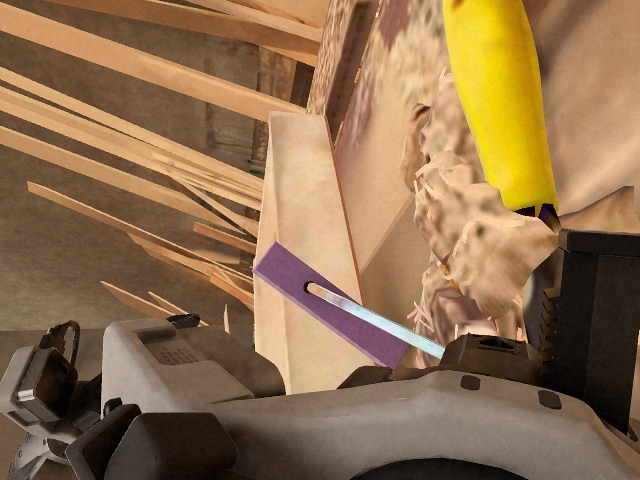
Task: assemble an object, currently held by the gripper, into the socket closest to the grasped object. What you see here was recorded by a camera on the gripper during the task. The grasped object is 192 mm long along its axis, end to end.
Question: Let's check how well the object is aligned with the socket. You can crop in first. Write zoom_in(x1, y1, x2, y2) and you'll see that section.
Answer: zoom_in(270, 240, 370, 340)
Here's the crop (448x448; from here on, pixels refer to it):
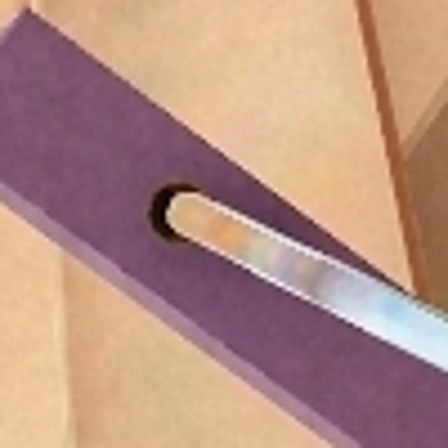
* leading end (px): [182, 210]
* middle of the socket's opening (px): [179, 212]
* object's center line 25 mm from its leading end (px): [250, 244]
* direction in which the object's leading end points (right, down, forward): [-0.41, -0.09, 0.91]

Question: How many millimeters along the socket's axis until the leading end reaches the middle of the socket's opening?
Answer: Can't tell exactly from nearly end-on: roughly 0 to 14 mm. A look from the side would help.
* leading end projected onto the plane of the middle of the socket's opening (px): [181, 210]

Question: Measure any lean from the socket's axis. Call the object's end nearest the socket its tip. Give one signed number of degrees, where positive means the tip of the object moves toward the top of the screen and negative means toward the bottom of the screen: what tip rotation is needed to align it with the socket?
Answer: -12

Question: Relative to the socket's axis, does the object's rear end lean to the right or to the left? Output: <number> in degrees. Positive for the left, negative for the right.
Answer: -12

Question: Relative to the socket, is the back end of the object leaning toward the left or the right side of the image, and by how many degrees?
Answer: Toward the right side, 12 degrees
